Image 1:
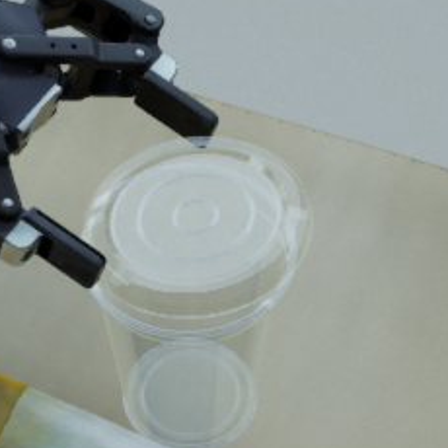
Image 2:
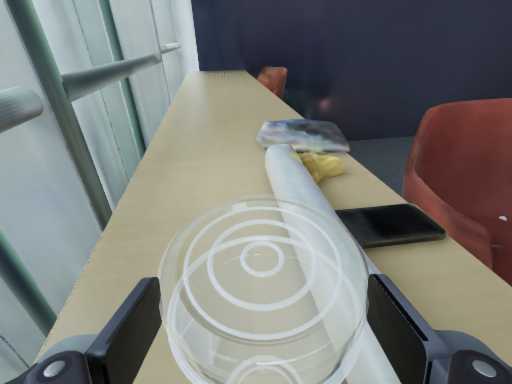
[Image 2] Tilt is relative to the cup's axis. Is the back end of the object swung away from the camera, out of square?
No

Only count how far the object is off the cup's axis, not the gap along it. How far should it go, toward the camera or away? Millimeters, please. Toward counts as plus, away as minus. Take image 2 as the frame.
+4.4 mm

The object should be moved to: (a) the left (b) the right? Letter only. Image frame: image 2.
b
